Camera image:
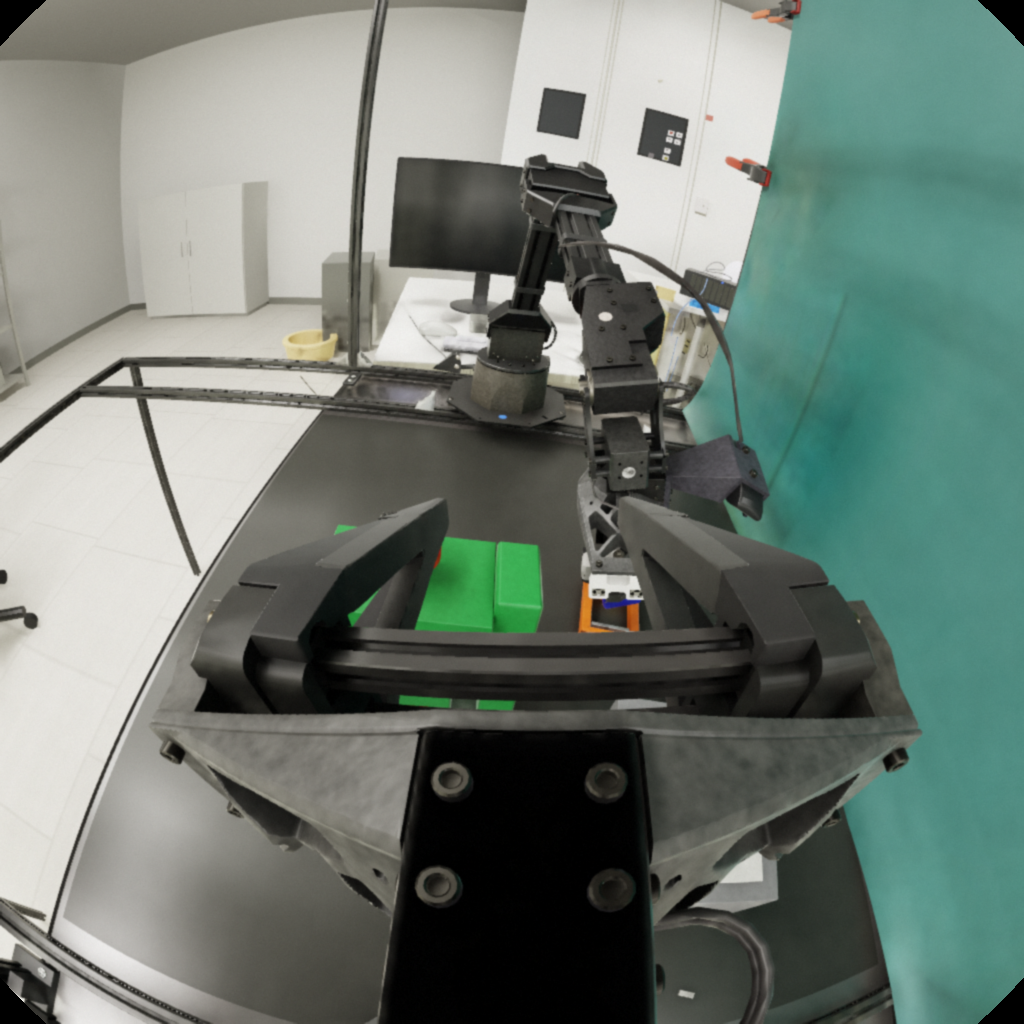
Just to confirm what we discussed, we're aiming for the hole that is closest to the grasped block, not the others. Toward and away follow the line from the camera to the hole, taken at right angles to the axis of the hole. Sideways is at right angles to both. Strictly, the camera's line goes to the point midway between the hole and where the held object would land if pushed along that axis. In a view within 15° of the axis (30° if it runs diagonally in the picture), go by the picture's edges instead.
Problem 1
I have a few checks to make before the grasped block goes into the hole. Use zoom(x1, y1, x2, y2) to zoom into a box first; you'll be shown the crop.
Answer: zoom(570, 560, 670, 660)
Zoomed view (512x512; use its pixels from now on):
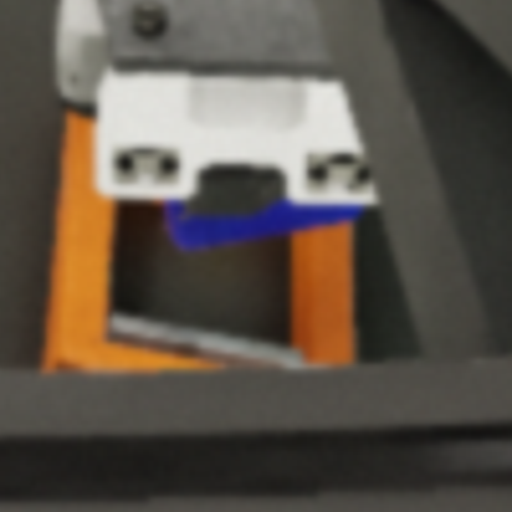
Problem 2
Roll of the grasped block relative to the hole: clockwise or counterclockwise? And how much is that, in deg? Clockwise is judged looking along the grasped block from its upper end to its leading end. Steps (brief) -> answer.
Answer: Across its leading end, its midline runs from (165, 178) to (347, 147)
Matched to the hole, that would run from (165, 166) to (348, 159)
So it's rolled about 10° counterclockwise
Final answer: counterclockwise, 10°
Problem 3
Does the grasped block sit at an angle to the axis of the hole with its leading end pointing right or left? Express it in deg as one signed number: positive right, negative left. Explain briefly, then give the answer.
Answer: Leading end at (256, 163)
10 mm back along its center line: (253, 133)
If it were straight, that would be at (270, 129)
The difference has a component of 14.7 px left
At about 4.94 px/mm, that's 14.7 / 4.94 = 3.0 mm
Its upper end leans asin(3.0 / 10) = 17° that way, so its leading end points right
Final answer: 17
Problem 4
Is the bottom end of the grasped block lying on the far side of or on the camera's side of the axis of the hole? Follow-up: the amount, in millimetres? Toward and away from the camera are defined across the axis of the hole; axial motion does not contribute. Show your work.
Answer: Leading end at (256, 163), hole at (212, 262)
Gap along the axis ≈ 31.1 mm
Pushed straight in, it lands at (214, 261)
Its miss has a component of 1.5 px away from the camera
Scale that way ≈ 3.39 px/mm
Offset = 1.5 / 3.39 = 0.4 mm
Final answer: far side, 0.4 mm
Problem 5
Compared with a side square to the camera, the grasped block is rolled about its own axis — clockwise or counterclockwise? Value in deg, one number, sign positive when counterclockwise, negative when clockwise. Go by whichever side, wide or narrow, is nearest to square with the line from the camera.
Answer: 3
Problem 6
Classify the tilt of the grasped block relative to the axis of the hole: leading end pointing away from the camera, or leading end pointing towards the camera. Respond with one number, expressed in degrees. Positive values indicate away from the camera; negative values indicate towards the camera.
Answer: 14
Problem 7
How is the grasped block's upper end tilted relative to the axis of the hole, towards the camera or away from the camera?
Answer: towards
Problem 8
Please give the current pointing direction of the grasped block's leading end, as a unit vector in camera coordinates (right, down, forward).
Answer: [0.24, 0.71, 0.66]
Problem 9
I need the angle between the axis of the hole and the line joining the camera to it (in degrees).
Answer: 44°
